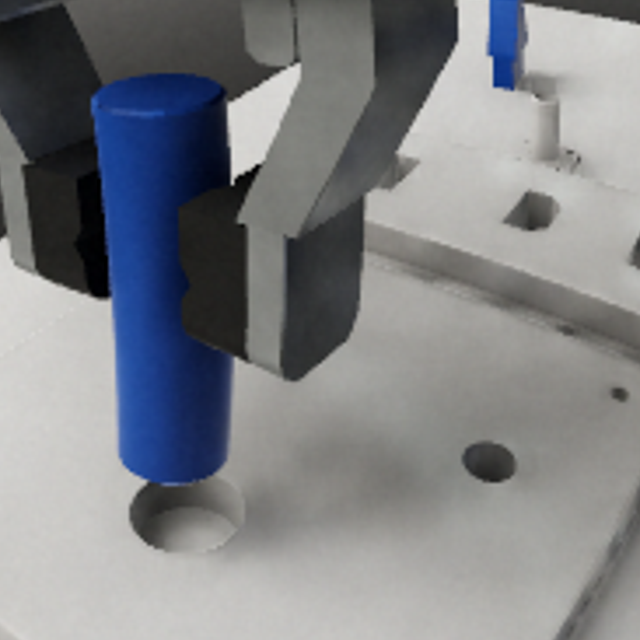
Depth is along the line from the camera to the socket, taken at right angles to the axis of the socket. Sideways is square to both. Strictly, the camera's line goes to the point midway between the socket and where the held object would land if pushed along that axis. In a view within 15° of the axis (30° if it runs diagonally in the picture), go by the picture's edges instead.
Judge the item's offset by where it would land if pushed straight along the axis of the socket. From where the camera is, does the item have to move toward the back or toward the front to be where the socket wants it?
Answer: back

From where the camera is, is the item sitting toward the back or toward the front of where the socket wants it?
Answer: front

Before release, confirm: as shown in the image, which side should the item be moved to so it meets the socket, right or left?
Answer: Right

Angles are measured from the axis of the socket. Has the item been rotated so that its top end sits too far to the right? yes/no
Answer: yes

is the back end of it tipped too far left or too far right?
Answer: right

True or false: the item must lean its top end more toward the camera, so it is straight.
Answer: True

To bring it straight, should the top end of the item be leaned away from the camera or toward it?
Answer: Lean it 3 degrees toward the camera.

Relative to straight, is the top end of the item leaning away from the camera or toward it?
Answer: It leans 3 degrees away from the camera.
